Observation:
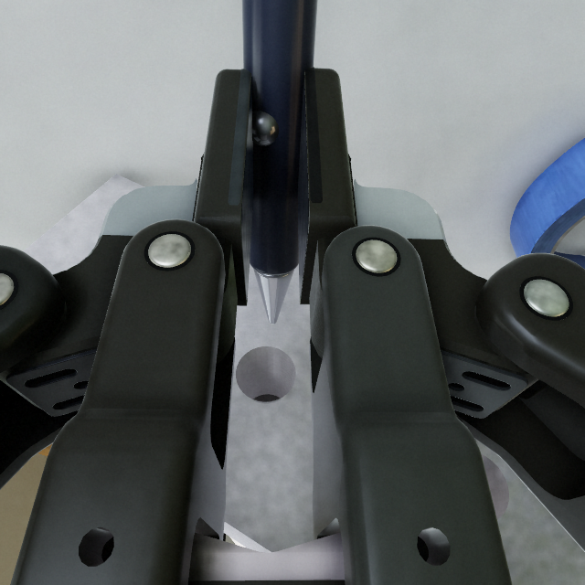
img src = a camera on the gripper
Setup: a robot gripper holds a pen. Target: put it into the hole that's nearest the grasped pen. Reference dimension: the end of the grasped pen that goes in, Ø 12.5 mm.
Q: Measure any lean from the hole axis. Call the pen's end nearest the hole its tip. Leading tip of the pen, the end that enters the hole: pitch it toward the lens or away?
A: Away
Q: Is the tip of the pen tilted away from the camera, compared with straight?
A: No
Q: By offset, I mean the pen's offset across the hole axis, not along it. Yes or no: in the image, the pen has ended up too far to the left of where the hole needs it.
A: No
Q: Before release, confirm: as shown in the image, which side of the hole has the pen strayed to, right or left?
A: Right
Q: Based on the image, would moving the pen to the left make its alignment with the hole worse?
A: No
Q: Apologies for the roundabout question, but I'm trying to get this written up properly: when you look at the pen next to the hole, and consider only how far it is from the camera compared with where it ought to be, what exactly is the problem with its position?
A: It's too far from the camera
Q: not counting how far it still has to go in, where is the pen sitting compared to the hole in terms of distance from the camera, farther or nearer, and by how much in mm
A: farther, 4.1 mm
